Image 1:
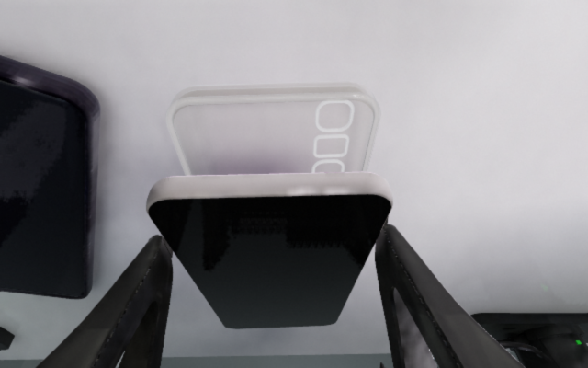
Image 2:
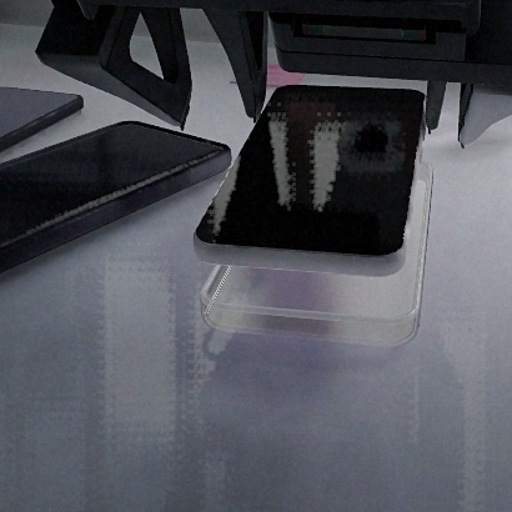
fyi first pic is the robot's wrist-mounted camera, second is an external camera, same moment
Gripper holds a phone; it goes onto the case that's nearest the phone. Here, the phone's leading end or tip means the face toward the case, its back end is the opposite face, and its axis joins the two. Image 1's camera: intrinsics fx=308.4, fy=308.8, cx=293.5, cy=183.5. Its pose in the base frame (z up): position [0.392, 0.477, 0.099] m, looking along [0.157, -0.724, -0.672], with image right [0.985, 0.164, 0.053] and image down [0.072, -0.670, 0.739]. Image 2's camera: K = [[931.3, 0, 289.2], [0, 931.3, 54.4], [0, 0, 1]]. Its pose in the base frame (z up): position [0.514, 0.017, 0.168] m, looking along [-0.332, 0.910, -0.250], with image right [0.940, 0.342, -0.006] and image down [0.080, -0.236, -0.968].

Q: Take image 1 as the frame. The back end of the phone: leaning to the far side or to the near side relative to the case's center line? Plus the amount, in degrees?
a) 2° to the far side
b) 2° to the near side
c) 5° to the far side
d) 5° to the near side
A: c
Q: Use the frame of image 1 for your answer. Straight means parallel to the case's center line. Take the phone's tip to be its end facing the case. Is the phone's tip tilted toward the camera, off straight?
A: Yes.
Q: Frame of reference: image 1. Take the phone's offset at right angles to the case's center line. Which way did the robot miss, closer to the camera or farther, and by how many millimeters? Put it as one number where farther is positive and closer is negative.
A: +3.9 mm
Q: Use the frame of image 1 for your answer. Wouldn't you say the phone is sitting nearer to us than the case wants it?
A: No
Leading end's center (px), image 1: (277, 270)
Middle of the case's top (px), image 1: (280, 228)
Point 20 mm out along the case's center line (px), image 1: (281, 265)
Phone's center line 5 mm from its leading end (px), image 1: (277, 280)
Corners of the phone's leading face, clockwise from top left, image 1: (144, 173), (392, 167), (333, 310), (227, 315)
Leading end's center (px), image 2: (327, 173)
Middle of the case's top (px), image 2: (334, 217)
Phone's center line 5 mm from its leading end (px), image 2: (327, 162)
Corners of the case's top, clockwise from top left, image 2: (278, 148), (435, 157), (419, 324), (190, 303)
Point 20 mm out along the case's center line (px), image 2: (334, 171)
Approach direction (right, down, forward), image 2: [0.01, 0.97, 0.25]
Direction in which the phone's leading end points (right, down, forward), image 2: [0.03, 0.94, 0.33]
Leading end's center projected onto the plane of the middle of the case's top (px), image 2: (327, 221)
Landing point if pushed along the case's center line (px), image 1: (277, 233)
